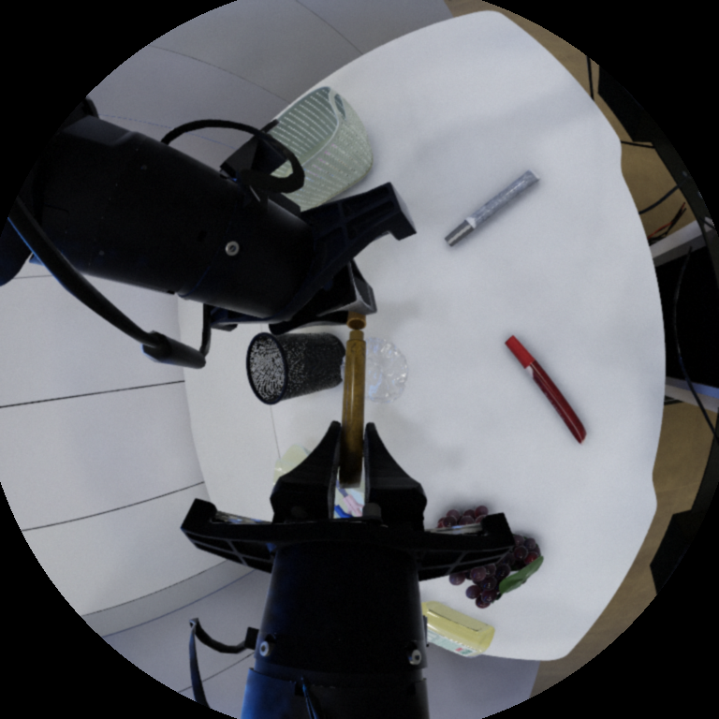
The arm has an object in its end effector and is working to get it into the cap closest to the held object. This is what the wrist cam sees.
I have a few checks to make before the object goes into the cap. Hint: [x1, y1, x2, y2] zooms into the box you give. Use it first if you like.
[310, 300, 410, 400]
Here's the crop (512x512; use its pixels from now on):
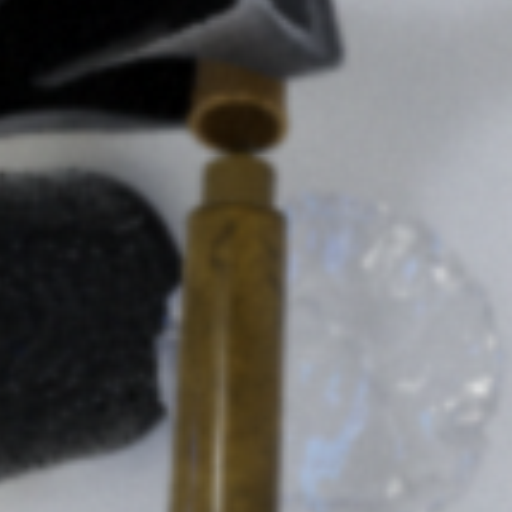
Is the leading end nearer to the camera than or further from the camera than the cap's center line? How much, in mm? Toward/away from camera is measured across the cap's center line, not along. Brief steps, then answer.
Leading end at x=241, y=139, cap at x=238, y=127
Gap along the axis ≈ 2.5 mm
Pushed straight in, it lands at x=242, y=125
Its miss has a component of 1.5 px nearer to the camera
Scale that way ≈ 4.21 px/mm
Offset = 1.5 / 4.21 = 0.4 mm
=> Nearer, 0.4 mm
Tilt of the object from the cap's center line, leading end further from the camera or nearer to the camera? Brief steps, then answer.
If it were straight, the object would be seen about 53° from end-on
It's seen about 60° from end-on
Its rear end leans 60 - 53 = 7° further from the camera, so its leading end points nearer to the camera
=> Nearer
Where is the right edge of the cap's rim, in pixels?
x=280, y=129
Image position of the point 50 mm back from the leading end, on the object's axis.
x=225, y=480
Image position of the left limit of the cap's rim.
x=197, y=125
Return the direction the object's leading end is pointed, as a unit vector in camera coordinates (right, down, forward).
[0.04, -0.92, 0.38]
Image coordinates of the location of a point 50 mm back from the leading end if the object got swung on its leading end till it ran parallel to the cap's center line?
x=227, y=463
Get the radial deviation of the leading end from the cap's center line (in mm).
0.6 mm
